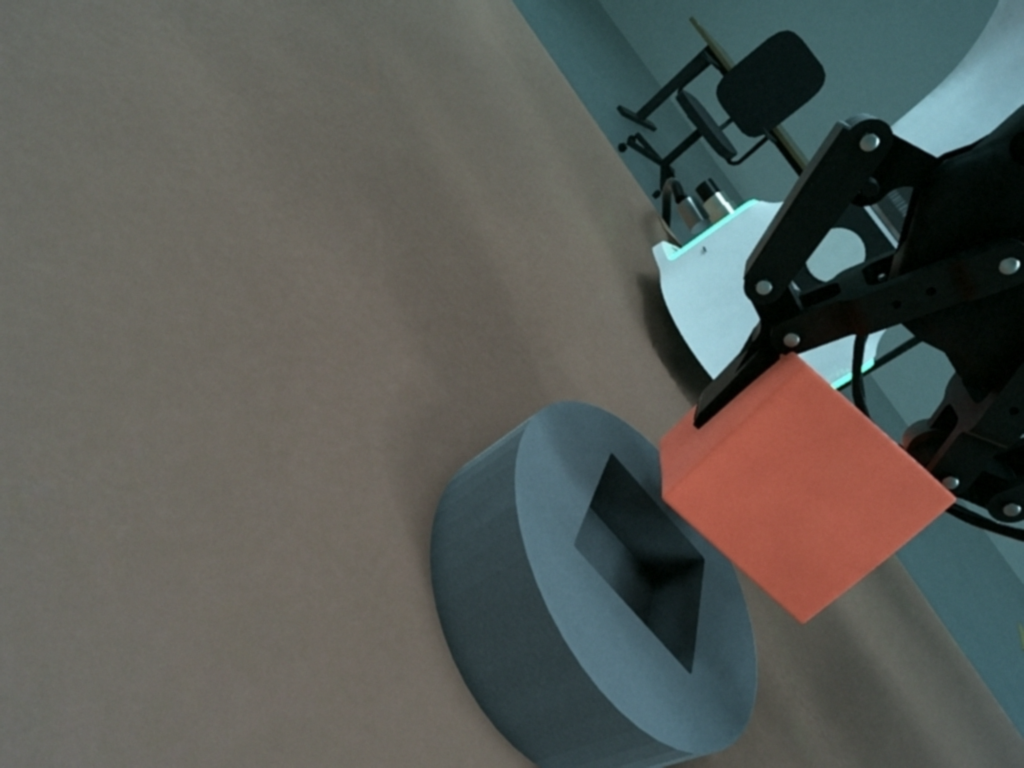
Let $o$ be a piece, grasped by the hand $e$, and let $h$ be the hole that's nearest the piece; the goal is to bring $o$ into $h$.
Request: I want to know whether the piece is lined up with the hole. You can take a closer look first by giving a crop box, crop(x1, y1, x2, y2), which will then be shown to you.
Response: crop(440, 300, 900, 760)
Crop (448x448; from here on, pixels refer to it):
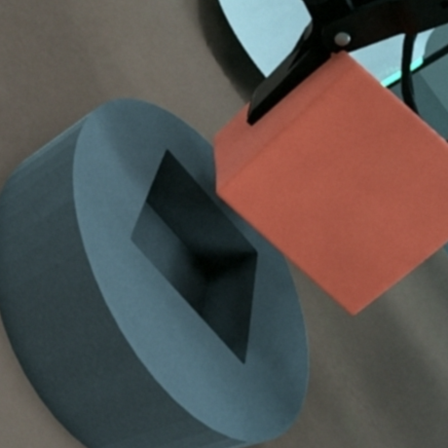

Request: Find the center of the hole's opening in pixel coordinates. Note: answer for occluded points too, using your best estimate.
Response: [202, 246]

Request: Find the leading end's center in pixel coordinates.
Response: [274, 216]

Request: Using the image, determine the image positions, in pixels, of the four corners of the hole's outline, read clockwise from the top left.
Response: [166, 147], [259, 253], [244, 366], [129, 238]

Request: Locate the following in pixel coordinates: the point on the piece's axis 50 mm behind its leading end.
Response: [379, 123]

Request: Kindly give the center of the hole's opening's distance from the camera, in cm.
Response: 26.0 cm

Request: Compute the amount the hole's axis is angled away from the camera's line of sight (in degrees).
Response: 61°

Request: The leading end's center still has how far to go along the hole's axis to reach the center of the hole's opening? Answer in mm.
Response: 28 mm

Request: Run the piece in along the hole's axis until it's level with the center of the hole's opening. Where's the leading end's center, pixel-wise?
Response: [215, 245]

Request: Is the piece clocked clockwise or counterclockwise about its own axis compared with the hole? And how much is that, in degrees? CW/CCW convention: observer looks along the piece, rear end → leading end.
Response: Clockwise, 3°

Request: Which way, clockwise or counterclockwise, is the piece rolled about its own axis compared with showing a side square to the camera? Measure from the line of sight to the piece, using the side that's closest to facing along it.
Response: Counterclockwise

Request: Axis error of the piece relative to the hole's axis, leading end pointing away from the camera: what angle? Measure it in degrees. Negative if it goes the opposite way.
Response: -9

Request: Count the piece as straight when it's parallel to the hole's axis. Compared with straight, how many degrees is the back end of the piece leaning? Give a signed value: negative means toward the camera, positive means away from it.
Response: +9°

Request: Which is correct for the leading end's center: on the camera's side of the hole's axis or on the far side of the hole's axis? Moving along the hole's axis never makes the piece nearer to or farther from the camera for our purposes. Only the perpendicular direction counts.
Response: Far side
